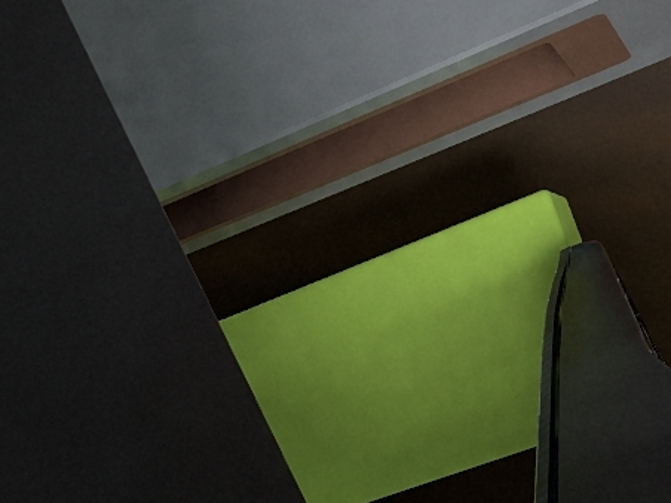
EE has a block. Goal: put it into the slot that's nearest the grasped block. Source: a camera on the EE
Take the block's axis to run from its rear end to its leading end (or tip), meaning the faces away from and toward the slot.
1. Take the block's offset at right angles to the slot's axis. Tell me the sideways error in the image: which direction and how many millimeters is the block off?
Left, 2.3 mm

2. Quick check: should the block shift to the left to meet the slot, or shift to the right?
It should shift to the right.

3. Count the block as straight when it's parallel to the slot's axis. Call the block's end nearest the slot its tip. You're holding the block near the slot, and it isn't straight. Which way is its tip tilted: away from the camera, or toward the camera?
toward

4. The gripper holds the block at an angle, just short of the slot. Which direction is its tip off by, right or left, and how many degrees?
Left, 4 degrees

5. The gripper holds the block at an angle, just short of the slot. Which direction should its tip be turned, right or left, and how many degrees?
Right, 4 degrees

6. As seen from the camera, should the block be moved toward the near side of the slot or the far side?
near
